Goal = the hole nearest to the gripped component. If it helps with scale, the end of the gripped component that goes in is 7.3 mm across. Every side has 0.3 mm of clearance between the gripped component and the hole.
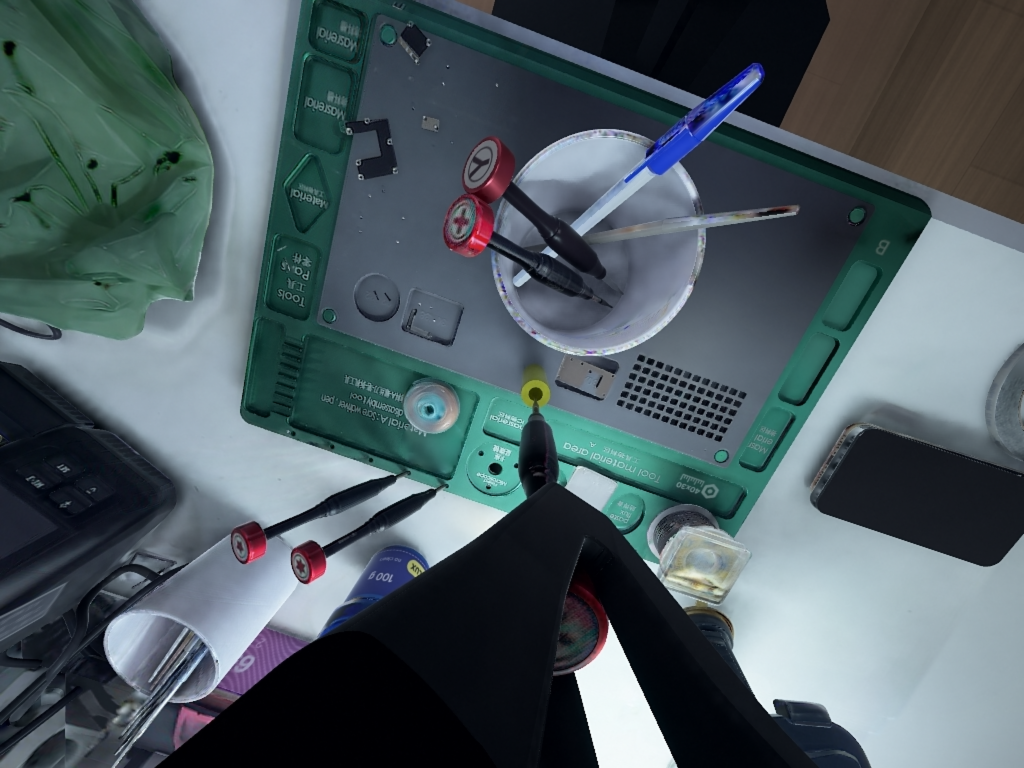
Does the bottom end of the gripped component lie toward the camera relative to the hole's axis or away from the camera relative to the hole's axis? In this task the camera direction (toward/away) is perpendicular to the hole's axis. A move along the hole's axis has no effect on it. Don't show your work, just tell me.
Away
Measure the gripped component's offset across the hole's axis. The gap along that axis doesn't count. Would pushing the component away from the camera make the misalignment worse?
Yes
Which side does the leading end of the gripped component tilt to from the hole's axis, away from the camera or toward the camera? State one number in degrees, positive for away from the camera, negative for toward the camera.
1
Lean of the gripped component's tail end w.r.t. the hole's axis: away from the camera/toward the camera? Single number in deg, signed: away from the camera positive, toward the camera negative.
-1
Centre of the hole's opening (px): [535, 394]
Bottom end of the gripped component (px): [535, 398]
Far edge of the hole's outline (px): [536, 401]
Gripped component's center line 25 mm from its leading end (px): [536, 412]
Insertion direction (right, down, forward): [0.05, -0.23, 0.97]
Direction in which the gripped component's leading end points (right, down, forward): [0.06, -0.22, 0.97]
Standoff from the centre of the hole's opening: 3.2 mm
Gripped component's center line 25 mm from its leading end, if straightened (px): [536, 413]
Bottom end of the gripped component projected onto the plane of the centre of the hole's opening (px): [535, 397]
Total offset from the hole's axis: 1.7 mm
